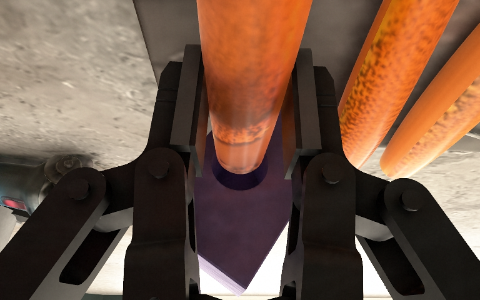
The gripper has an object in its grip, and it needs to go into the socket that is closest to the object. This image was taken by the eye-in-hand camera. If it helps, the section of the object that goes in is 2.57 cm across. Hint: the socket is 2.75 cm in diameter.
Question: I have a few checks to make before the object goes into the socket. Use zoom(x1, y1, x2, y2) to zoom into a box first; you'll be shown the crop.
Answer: zoom(100, 30, 350, 280)
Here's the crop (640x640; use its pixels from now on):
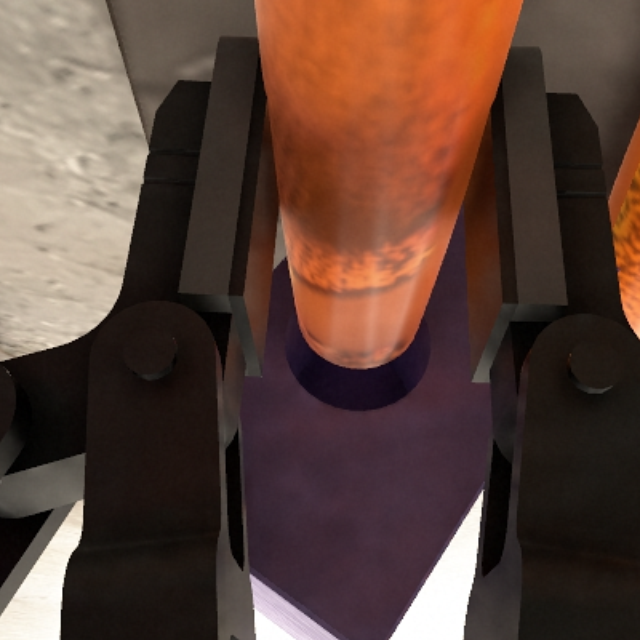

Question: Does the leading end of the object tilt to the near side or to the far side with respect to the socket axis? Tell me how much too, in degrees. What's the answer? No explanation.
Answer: 0°

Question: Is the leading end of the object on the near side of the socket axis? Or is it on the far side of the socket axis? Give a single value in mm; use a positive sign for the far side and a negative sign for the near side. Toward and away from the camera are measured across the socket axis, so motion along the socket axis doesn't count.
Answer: +4.0

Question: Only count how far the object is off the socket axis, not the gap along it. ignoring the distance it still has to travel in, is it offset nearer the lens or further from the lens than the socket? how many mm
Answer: further from the lens, 4.0 mm
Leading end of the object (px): [358, 316]
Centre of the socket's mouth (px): [358, 341]
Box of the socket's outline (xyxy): [284, 277, 430, 411]
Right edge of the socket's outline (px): [431, 351]
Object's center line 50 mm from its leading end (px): [373, 150]
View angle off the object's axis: 26°
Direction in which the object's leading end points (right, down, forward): [-0.04, 0.45, 0.89]
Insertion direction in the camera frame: [-0.06, 0.46, 0.89]
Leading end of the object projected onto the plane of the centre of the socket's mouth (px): [357, 321]
